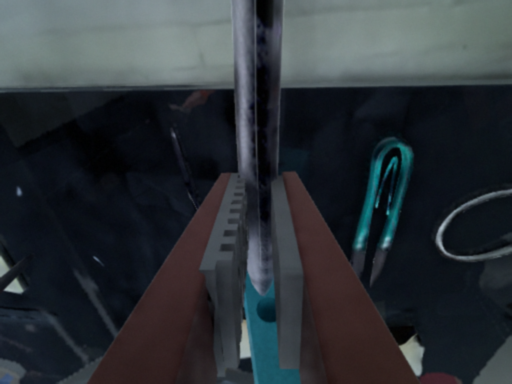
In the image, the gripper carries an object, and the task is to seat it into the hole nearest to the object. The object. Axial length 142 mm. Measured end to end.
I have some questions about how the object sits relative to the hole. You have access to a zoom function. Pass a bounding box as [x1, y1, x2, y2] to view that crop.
[170, 214, 340, 384]
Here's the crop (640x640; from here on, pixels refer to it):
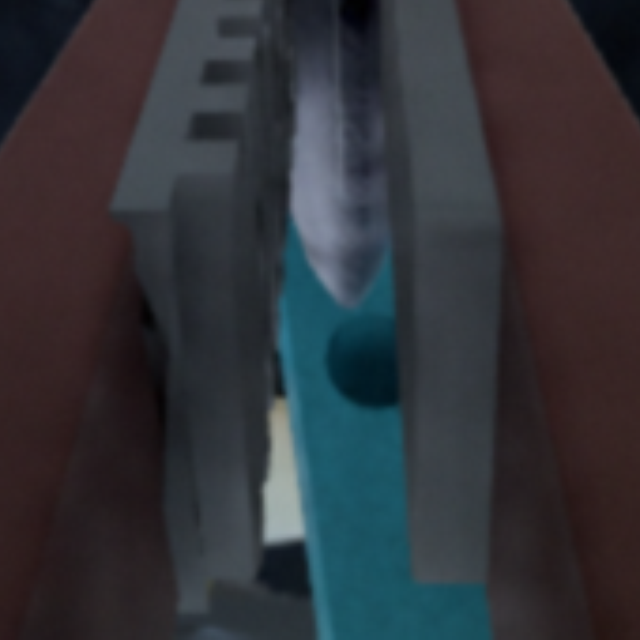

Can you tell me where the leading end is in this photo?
(350, 301)

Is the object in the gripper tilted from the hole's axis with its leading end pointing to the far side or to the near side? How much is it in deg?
Far side, 1°

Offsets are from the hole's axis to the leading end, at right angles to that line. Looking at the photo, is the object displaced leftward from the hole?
Yes

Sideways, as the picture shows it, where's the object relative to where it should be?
Too far left

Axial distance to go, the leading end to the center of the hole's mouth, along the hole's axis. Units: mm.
14 mm

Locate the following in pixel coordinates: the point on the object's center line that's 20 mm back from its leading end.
(345, 160)

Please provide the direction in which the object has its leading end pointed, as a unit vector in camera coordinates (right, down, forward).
[0.03, 0.83, 0.56]

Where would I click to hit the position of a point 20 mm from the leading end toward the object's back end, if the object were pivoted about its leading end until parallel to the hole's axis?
(348, 156)

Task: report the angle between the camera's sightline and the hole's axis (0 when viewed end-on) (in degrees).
34°

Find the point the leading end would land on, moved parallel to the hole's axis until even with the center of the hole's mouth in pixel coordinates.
(351, 385)

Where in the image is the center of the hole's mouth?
(373, 359)

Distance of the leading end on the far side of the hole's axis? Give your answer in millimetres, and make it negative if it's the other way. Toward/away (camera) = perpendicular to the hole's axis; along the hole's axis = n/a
-3

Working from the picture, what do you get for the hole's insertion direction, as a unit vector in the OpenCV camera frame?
[0.02, 0.84, 0.55]
